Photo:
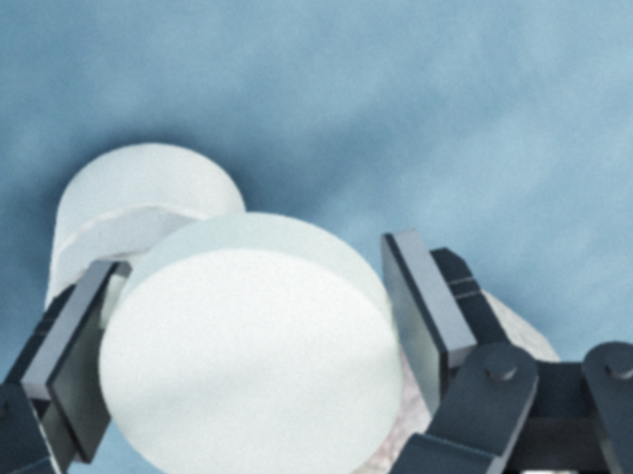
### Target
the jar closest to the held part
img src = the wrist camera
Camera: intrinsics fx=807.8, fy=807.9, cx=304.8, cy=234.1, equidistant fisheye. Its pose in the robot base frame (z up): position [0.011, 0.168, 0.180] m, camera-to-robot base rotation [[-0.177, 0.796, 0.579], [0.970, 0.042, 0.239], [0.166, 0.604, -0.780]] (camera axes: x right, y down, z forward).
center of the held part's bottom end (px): (255, 340)
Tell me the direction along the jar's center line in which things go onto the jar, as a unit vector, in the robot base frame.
[0.00, 0.00, -1.00]
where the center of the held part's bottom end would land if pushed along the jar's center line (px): (241, 255)
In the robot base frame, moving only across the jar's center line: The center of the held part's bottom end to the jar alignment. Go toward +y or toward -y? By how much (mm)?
16.9 mm -y
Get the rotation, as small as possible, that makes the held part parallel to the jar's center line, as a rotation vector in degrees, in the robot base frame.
[-12, 11, 0]
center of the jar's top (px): (155, 335)
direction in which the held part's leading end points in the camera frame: [0.02, -0.42, 0.91]
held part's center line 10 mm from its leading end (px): (251, 370)
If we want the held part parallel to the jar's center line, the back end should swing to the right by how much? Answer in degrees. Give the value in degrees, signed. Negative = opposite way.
10
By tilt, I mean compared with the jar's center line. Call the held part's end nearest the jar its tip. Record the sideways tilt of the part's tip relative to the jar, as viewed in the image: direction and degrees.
Right, 10°
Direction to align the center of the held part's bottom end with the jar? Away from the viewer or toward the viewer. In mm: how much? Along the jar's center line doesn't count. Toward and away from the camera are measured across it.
21.3 mm away
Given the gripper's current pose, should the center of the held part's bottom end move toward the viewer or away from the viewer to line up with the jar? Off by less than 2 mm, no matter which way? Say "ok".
away
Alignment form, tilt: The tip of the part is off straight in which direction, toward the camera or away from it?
The tip is off straight by 13° away from the camera.
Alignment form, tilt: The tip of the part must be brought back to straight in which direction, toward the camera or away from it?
The tip must be brought back 13° toward the camera.
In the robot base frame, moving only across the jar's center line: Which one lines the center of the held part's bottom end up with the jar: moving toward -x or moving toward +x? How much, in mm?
24.4 mm +x
